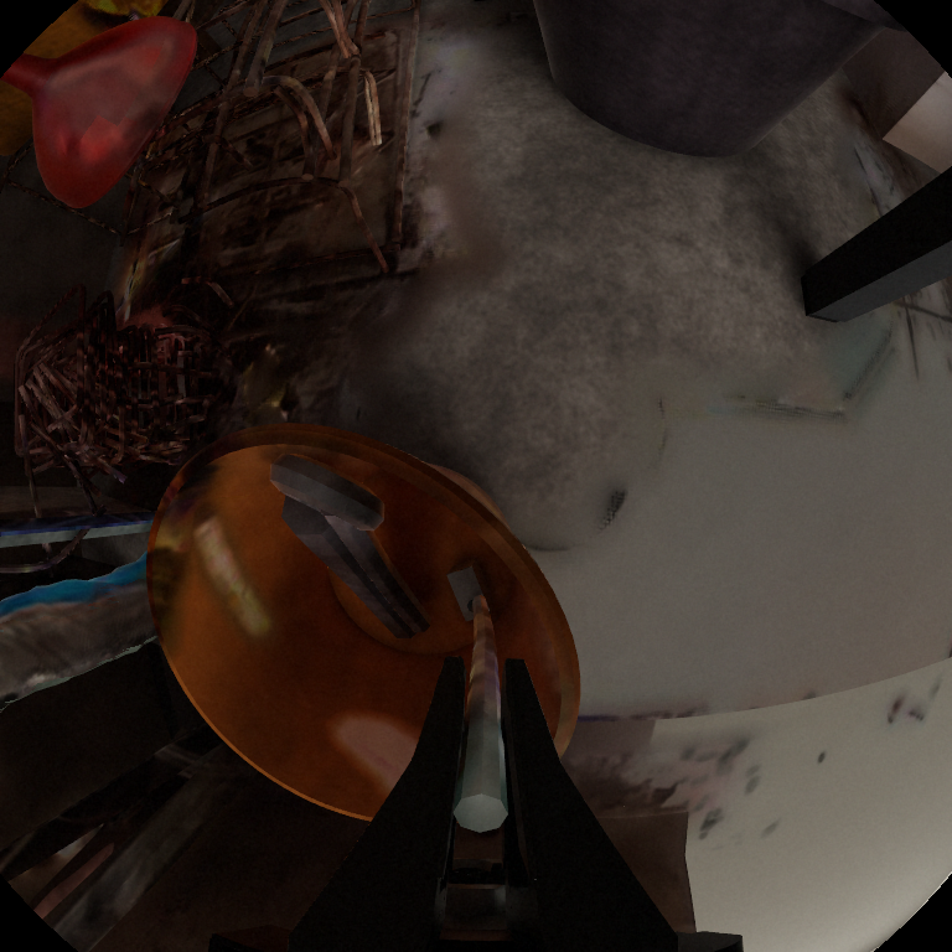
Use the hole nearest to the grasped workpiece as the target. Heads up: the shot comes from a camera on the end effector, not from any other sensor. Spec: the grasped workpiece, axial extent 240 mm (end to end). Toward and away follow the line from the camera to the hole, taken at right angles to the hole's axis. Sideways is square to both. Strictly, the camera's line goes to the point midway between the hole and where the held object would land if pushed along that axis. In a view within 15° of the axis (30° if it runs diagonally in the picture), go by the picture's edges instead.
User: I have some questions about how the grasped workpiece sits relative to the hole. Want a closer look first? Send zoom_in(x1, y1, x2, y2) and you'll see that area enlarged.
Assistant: zoom_in(410, 540, 540, 670)
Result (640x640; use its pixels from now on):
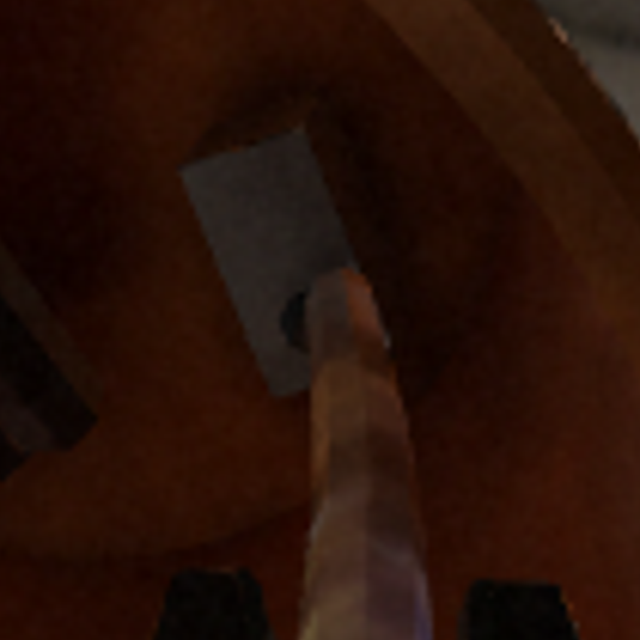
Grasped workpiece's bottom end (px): (340, 301)
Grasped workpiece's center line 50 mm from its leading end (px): (340, 371)
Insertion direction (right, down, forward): [0.14, -0.05, 0.99]
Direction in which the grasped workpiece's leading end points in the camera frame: [0.01, 0.12, 0.99]
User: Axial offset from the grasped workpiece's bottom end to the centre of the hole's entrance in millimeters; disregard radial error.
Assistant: Hard to tell at this size: probably 0 to 21 mm. A closer look would settle it.
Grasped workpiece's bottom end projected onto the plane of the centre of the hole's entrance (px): (344, 292)
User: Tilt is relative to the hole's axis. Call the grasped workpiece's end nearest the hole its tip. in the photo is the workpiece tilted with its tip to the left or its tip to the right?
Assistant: left
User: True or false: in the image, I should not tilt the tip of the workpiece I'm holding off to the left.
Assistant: True
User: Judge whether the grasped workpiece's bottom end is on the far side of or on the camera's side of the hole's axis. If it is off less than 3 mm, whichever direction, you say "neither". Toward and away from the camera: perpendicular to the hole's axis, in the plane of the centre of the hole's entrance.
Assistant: Camera's side
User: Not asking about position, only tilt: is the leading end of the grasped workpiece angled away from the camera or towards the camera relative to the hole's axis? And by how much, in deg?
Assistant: Away, 11°
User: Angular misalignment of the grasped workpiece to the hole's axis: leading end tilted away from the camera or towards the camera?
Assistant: Away
